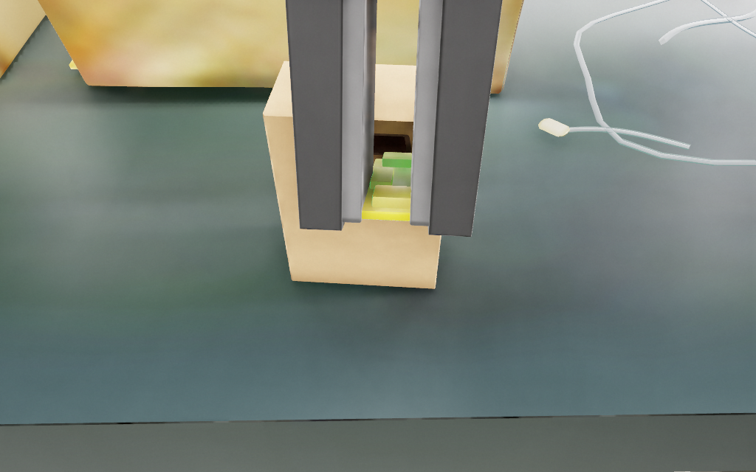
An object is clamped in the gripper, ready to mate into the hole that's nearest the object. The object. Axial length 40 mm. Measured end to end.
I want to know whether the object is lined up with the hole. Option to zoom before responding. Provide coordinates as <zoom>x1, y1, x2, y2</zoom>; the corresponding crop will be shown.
<zoom>280, 130, 470, 320</zoom>
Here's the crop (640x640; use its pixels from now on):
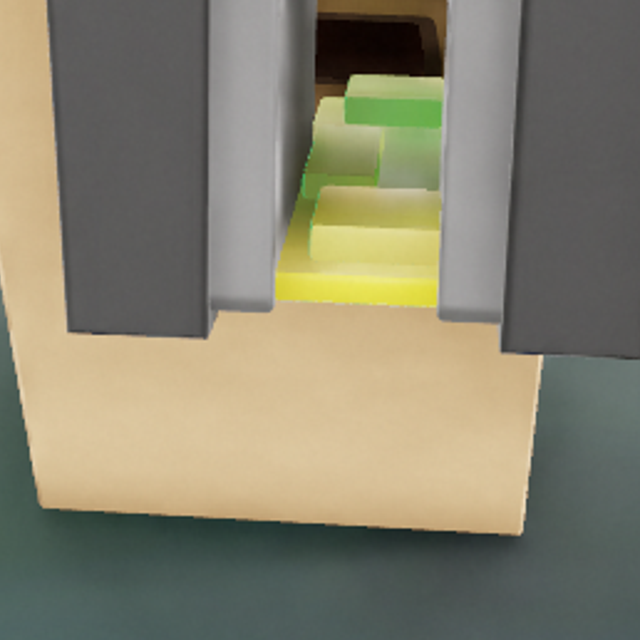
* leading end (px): (385, 97)
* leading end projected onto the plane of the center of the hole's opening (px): (386, 84)
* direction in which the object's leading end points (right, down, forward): [0.06, -0.34, 0.94]
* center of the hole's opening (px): (350, 49)
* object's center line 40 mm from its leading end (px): (356, 272)
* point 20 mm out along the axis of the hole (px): (328, 248)
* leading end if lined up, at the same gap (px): (348, 63)
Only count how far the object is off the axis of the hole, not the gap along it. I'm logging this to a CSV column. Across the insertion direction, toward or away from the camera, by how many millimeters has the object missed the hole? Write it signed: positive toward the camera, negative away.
-2.5
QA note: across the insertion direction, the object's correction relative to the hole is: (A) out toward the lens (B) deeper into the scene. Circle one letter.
A
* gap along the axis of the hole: 1.5 mm
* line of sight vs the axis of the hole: 36°
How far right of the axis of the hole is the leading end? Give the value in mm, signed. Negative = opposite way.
2.7
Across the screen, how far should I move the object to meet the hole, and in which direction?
2.7 mm to the left
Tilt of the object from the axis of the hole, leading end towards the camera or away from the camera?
away
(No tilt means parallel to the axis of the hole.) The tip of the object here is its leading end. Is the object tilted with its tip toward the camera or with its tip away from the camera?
It's tilted 25° with its tip away from the camera.
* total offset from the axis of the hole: 3.7 mm
